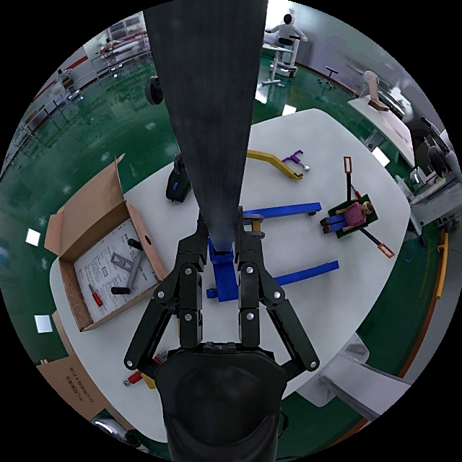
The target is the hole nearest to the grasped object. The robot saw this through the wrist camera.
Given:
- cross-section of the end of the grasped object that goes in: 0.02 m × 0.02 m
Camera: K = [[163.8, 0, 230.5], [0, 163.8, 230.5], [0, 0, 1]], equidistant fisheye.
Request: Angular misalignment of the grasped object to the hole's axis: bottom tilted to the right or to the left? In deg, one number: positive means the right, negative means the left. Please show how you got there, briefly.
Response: Bottom at [223, 243]
50 mm back along its center line: [222, 232]
If it were straight, that would be at [222, 231]
The difference has a component of 0.3 px to the left
At about 1.02 px/mm, that's 0.3 / 1.02 = 0.3 mm
Its rear end leans asin(0.3 / 50) = 0° that way
Answer: 0
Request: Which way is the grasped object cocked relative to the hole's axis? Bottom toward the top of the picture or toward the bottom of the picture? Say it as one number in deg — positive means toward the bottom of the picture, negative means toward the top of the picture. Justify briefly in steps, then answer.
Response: Bottom at [223, 243]
50 mm back along its center line: [222, 232]
If it were straight, that would be at [222, 231]
The difference has a component of 1.2 px toward the bottom of the picture
At about 0.97 px/mm, that's 1.2 / 0.97 = 1.2 mm
Its rear end leans asin(1.2 / 50) = 1° that way, so its bottom points toward the top of the picture
Answer: -1
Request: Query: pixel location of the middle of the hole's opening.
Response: [220, 247]
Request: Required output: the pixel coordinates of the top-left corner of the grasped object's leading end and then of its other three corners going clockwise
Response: [215, 236], [231, 236], [231, 251], [215, 251]
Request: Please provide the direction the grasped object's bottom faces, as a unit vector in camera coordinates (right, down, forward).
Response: [-0.02, 0.29, 0.96]
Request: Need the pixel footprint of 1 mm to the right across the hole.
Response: 0.7
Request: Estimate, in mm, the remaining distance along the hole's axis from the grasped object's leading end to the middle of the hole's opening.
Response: Can't tell exactly from nearly end-on: probably 4 to 27 mm. A look from the side would help.
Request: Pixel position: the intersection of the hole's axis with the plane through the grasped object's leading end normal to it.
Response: [220, 245]
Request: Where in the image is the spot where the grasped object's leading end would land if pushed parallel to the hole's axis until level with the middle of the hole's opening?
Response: [223, 246]
